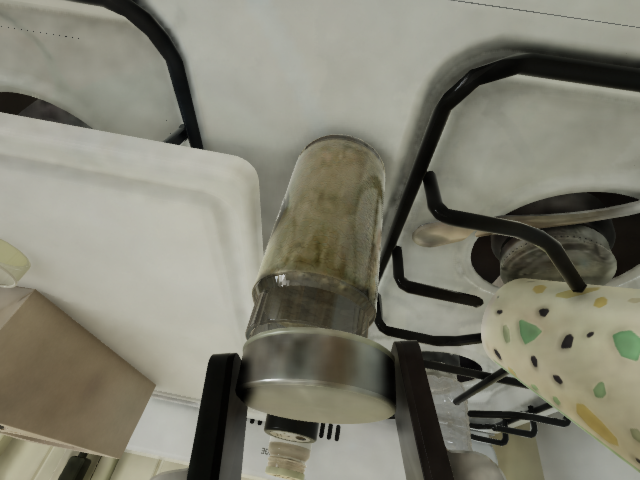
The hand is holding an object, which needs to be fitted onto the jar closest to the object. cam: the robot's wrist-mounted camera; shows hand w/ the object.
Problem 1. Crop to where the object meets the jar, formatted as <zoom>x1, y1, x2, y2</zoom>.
<zoom>190, 180, 490, 480</zoom>
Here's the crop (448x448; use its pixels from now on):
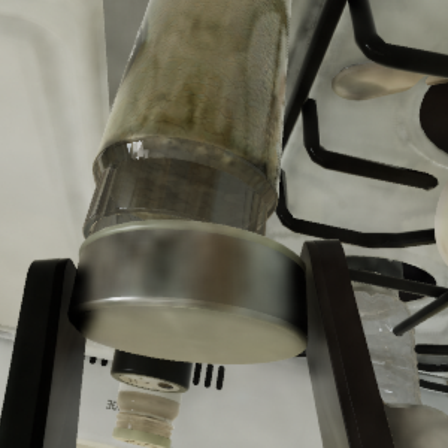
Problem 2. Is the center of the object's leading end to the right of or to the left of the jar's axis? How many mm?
5 mm right
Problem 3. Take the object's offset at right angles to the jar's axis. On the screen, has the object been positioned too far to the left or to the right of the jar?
It has been positioned too far to the right.
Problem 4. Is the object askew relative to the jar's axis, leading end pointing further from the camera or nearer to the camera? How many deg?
1 deg nearer
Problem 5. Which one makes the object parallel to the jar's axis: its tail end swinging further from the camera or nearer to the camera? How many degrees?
1 deg nearer
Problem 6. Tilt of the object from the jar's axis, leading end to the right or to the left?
left
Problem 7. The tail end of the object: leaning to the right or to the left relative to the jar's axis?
right
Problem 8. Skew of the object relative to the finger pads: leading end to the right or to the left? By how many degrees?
8 deg right
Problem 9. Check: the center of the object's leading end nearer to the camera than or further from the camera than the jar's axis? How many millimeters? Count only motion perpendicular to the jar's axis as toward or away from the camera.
3 mm nearer
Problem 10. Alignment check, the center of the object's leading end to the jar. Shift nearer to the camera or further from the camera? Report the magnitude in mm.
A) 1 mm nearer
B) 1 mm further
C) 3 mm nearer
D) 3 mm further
D
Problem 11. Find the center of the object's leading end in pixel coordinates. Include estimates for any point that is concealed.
(192, 265)
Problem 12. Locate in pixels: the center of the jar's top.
(171, 253)
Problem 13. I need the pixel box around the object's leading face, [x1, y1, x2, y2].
[79, 217, 307, 300]
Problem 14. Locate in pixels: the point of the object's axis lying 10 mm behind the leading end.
(187, 318)
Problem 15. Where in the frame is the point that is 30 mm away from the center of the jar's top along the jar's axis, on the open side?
(137, 420)
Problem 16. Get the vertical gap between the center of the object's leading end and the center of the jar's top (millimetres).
3
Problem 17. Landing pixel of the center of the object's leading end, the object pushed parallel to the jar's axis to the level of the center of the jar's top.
(194, 251)
